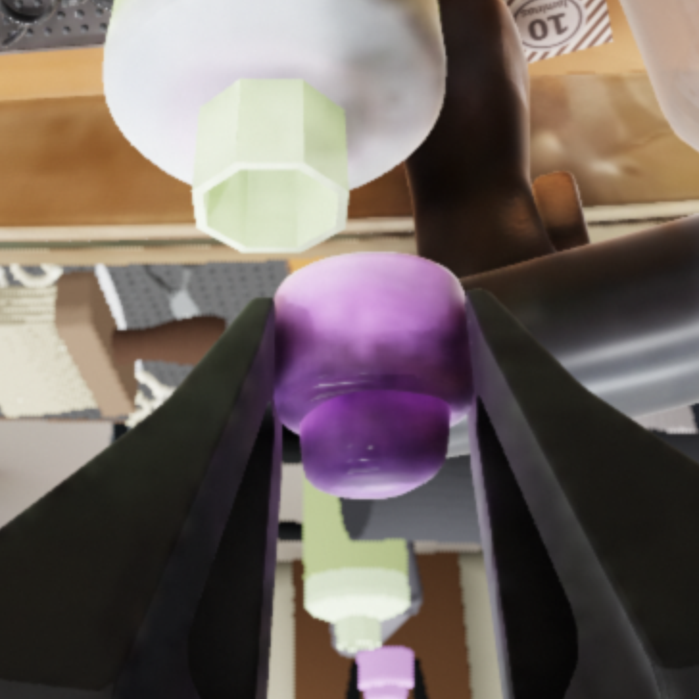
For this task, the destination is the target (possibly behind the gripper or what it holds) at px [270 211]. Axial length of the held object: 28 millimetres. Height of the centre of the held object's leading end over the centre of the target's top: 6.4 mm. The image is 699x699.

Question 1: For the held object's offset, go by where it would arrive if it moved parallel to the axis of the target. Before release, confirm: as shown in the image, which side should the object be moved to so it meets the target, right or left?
Left
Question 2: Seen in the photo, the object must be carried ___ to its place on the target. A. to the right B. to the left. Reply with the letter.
B
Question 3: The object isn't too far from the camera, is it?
Yes, it is.
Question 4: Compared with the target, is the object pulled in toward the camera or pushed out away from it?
Pushed out
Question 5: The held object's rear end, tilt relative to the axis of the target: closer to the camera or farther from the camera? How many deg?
1 degree farther
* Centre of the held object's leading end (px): (368, 298)
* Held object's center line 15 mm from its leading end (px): (373, 394)
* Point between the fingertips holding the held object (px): (371, 327)
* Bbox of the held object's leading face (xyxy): [272, 247, 463, 341]
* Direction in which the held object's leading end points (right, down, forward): [-0.04, -0.76, 0.65]
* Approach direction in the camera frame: [-0.04, -0.75, 0.66]
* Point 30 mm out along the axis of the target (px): (267, 418)
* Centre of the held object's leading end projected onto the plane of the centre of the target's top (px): (366, 261)
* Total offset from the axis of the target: 18.8 mm
